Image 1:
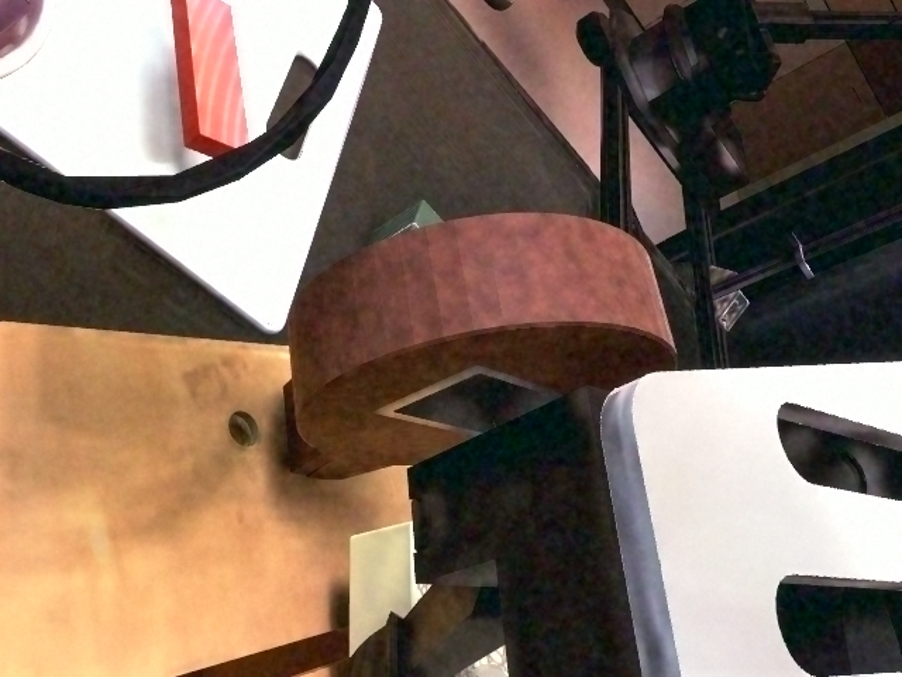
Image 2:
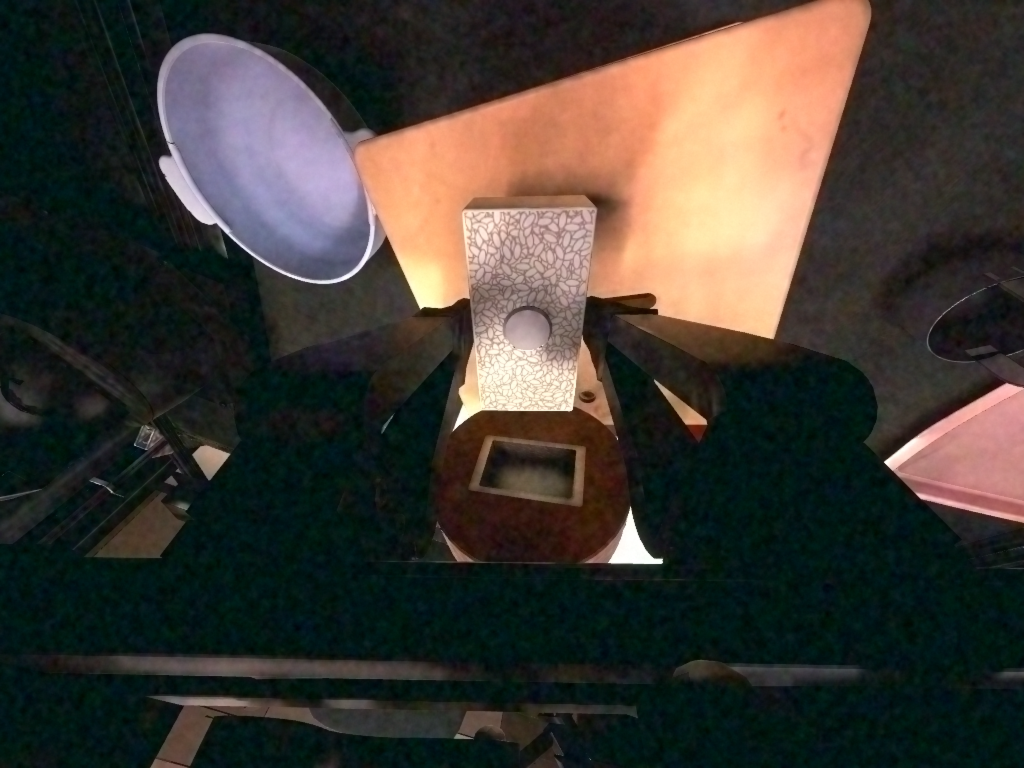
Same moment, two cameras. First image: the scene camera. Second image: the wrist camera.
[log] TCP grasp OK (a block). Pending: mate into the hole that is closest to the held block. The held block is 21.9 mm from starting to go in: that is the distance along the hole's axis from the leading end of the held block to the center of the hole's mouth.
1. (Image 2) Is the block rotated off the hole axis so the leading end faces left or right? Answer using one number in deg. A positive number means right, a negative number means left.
-4
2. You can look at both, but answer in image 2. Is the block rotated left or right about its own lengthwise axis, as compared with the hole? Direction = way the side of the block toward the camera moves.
right
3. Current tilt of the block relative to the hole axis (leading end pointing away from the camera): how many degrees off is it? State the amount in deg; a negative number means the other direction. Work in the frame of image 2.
-6
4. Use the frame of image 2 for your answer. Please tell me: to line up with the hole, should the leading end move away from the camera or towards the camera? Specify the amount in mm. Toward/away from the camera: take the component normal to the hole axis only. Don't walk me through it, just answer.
towards, 20.3 mm
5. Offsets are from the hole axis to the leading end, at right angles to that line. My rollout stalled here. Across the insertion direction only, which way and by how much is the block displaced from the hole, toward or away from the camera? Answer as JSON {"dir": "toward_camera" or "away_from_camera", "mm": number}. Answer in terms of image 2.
{"dir": "away_from_camera", "mm": 20.3}
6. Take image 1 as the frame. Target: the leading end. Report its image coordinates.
[444, 533]
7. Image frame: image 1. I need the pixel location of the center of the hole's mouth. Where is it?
[488, 407]
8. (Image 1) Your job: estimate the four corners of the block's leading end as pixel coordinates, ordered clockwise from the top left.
[348, 535], [411, 519], [537, 532], [470, 545]
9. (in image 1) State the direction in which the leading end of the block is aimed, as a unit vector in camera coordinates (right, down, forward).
[-0.04, -0.93, 0.36]
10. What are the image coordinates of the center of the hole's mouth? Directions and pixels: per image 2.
[529, 467]
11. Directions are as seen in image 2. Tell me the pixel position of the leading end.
[526, 393]
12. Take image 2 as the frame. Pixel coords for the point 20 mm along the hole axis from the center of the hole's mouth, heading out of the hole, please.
[526, 435]
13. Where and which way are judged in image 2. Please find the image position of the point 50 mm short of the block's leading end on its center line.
[527, 271]
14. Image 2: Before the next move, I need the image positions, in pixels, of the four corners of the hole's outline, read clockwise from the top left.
[492, 440], [576, 449], [572, 499], [478, 485]
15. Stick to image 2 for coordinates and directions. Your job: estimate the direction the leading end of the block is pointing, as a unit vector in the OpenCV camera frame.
[0.01, 0.81, 0.58]
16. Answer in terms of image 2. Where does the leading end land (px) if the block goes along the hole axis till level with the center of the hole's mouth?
[528, 429]
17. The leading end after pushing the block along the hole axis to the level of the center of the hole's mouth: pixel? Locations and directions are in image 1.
[429, 438]
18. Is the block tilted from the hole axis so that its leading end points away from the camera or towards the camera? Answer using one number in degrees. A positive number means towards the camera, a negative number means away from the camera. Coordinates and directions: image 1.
+2
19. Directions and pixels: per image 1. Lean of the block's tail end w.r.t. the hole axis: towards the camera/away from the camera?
away
